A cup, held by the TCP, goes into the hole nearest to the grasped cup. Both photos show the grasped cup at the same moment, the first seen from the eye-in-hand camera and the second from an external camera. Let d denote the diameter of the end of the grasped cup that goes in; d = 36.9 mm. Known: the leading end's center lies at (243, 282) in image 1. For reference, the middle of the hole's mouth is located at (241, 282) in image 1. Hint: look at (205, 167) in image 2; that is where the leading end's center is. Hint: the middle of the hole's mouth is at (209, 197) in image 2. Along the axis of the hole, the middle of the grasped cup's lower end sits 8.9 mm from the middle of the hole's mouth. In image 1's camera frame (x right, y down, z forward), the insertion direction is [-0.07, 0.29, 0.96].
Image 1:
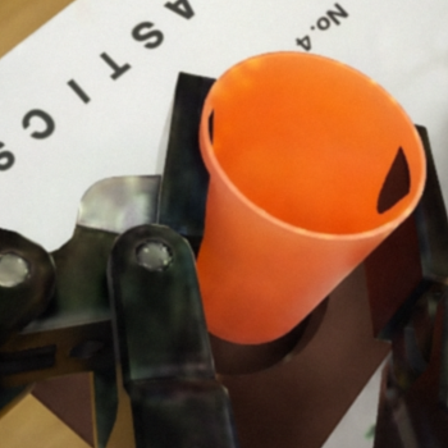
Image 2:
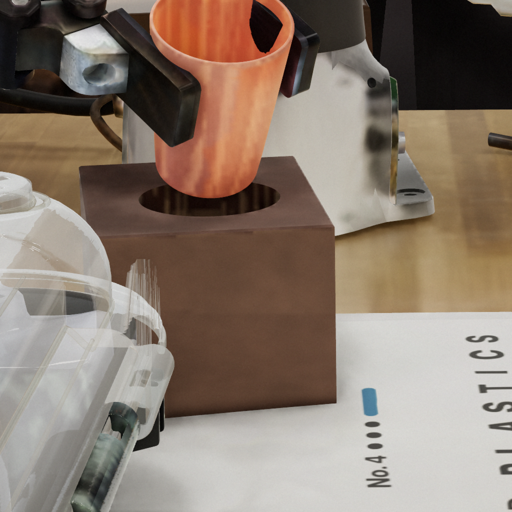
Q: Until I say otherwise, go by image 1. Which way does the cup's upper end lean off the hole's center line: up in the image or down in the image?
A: up
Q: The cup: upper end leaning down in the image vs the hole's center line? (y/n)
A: no
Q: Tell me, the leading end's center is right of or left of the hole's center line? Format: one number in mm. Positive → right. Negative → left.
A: 0.3
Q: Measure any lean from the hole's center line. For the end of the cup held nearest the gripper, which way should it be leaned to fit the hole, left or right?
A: left
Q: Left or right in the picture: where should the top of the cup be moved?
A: Left
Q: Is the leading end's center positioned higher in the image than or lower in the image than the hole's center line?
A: lower
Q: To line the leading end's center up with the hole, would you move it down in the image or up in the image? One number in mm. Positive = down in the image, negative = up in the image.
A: -0.9
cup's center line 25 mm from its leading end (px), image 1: (274, 221)
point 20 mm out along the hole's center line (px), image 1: (244, 272)
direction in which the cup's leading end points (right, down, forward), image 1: [-0.27, 0.61, 0.74]
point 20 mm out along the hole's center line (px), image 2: (207, 131)
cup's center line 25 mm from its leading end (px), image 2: (213, 99)
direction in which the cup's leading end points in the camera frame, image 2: [-0.10, 0.75, 0.65]
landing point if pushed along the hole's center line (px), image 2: (206, 197)
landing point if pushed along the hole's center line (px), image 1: (242, 286)
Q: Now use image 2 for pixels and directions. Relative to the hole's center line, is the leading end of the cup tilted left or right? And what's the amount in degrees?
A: 6 deg left
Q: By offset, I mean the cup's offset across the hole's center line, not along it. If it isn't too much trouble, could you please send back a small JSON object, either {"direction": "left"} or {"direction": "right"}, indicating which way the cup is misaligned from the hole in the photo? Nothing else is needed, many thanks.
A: {"direction": "left"}
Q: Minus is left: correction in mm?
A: 0.8 mm
